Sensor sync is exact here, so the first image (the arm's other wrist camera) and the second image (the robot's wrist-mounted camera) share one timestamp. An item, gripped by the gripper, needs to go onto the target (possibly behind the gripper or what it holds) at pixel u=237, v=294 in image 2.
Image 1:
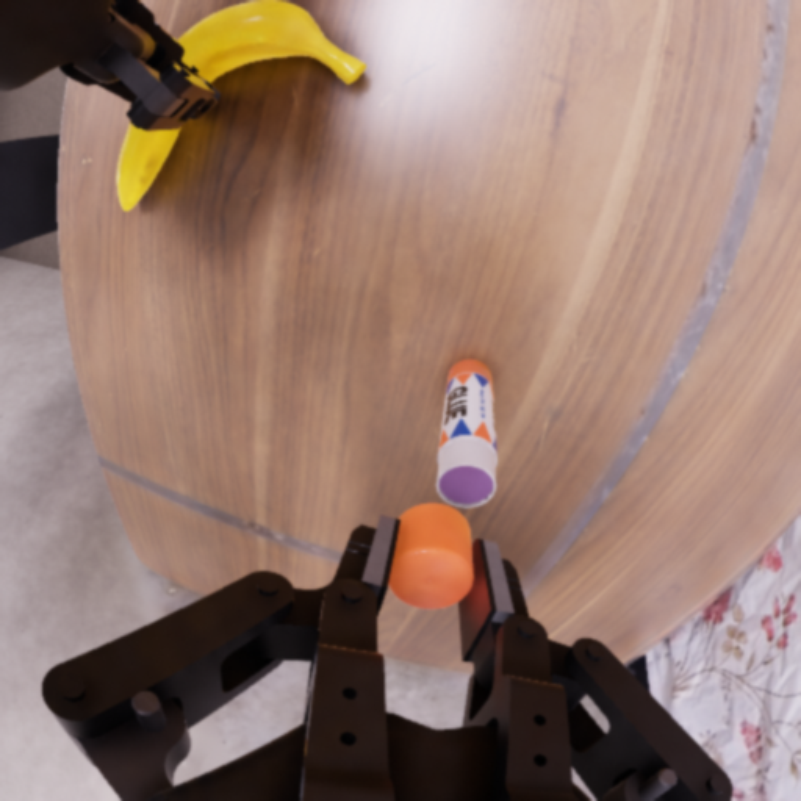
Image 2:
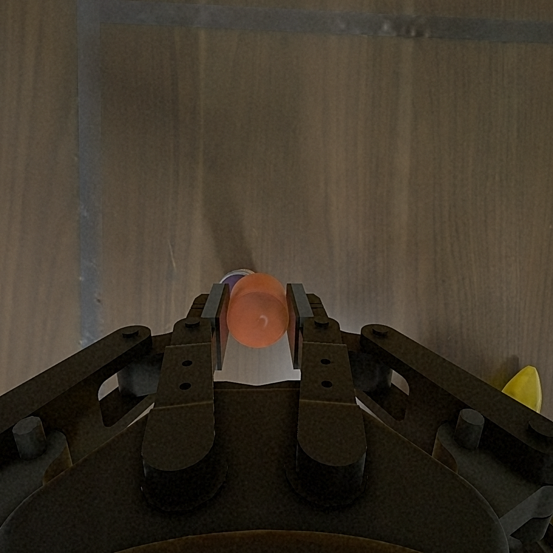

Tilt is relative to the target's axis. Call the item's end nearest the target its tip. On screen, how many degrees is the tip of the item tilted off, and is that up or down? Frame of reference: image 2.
15°, up

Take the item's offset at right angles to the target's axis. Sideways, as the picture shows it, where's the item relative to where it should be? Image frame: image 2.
Too far right

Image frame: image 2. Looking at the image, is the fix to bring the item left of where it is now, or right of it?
The fix is to bring it left.

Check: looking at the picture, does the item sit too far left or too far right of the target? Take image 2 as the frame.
Too far right
